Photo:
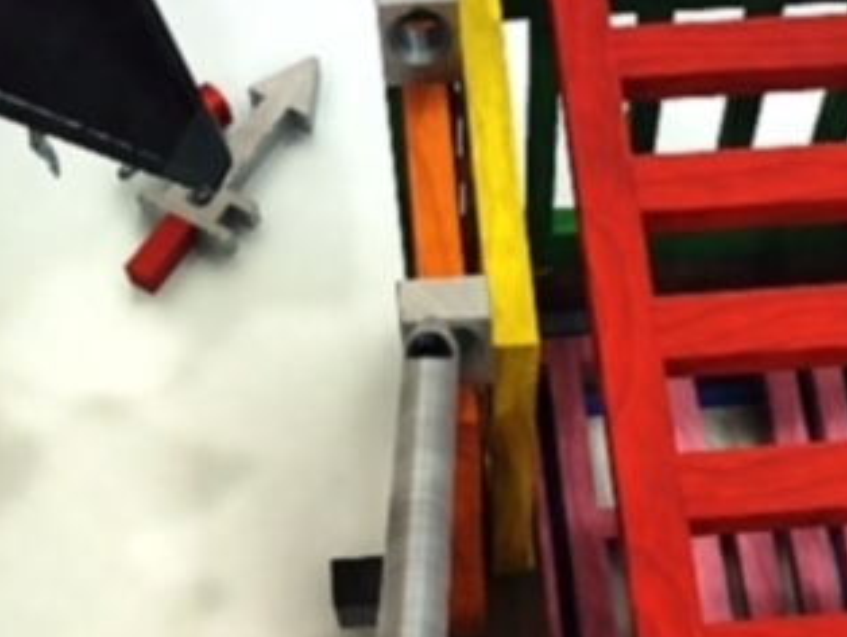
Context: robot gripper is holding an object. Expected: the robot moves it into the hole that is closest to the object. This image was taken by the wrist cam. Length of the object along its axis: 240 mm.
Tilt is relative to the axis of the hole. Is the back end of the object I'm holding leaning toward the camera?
Yes.
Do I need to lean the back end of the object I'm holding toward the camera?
No.
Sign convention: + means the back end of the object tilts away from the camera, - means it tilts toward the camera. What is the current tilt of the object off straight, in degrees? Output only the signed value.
-20
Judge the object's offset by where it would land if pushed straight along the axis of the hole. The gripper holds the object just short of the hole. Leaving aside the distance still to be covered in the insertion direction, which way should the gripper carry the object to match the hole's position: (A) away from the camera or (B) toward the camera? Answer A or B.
A
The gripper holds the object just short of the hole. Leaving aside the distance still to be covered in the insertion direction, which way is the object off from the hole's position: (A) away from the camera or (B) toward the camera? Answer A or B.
B
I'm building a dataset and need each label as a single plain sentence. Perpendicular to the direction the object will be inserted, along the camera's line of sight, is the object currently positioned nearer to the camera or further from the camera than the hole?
It is positioned nearer to the camera.
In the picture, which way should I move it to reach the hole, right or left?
right
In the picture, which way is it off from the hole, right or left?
left
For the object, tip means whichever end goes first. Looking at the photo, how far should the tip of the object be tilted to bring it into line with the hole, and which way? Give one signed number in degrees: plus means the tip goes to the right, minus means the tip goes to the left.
-5°
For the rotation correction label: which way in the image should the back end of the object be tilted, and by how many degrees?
Right, 5°
